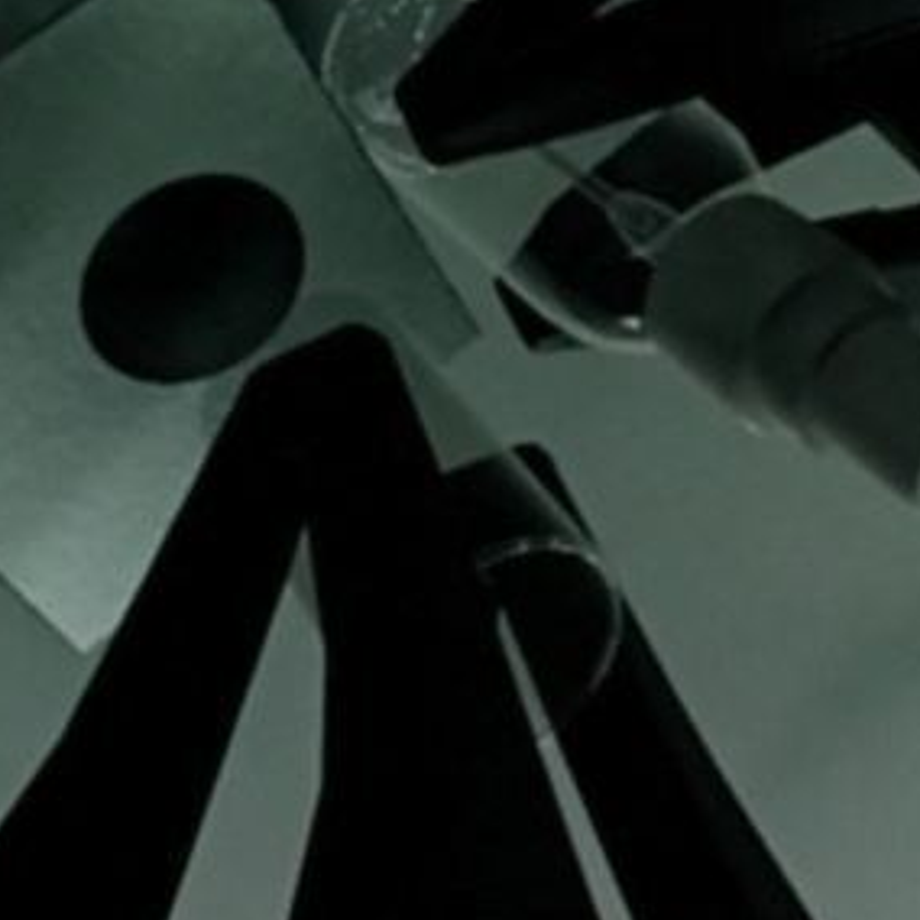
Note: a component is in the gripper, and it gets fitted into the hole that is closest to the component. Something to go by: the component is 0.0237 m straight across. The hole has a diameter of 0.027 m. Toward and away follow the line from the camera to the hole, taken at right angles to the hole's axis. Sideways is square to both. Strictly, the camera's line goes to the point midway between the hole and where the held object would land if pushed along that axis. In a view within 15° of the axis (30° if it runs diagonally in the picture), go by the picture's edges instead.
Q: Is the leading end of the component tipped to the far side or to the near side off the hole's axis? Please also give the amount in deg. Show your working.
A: Leading end at (310, 395)
10 mm back along its center line: (349, 450)
If it were straight, that would be at (350, 451)
The difference has a component of 1.3 px to the near side
At about 7.57 px/mm, that's 1.3 / 7.57 = 0.2 mm
Its rear end leans asin(0.2 / 10) = 1° that way, so its leading end points to the far side
=> 1° to the far side
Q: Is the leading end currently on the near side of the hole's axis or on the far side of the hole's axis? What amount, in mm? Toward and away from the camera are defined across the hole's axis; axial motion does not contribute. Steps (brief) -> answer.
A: Leading end at (310, 395), hole at (196, 281)
Gap along the axis ≈ 24.2 mm
Pushed straight in, it lands at (229, 282)
Its miss has a component of 20.9 px to the far side
Scale that way ≈ 7.03 px/mm
Offset = 20.9 / 7.03 = 3.0 mm
=> 3.0 mm to the far side
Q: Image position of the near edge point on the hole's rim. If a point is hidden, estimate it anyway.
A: (137, 199)
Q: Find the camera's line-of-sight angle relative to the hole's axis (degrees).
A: 35
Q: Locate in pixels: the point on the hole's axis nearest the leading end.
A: (273, 395)
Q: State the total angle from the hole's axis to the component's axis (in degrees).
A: 1
